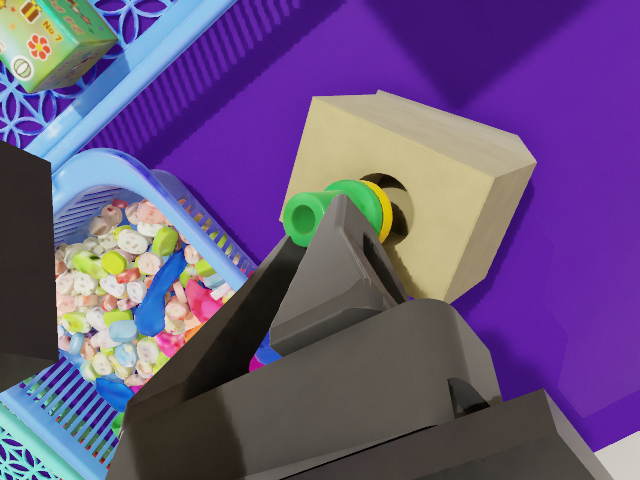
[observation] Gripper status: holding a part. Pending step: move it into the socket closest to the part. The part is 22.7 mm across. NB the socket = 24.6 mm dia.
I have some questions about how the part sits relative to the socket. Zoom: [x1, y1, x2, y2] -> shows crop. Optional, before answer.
[280, 130, 440, 290]
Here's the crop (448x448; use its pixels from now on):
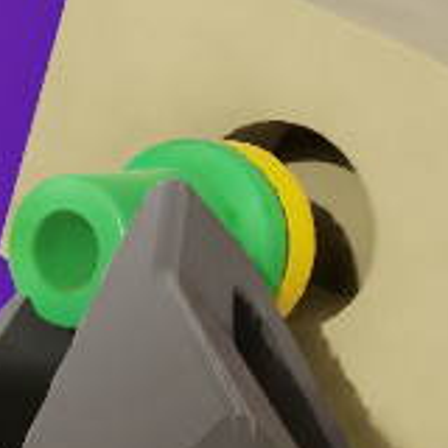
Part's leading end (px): (229,240)
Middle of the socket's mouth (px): (278,226)
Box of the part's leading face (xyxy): [147, 141, 316, 337]
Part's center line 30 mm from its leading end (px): (72,251)
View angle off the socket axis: 31°
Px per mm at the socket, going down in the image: 8.6
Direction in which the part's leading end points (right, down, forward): [0.58, -0.07, 0.81]
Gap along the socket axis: 0.69 cm
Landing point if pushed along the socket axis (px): (259,229)
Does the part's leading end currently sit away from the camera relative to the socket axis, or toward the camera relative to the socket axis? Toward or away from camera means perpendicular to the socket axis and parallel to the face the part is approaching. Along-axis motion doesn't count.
Away
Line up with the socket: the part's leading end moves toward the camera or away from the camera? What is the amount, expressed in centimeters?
Toward, 0.26 cm
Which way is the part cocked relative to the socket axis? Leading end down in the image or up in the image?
Down
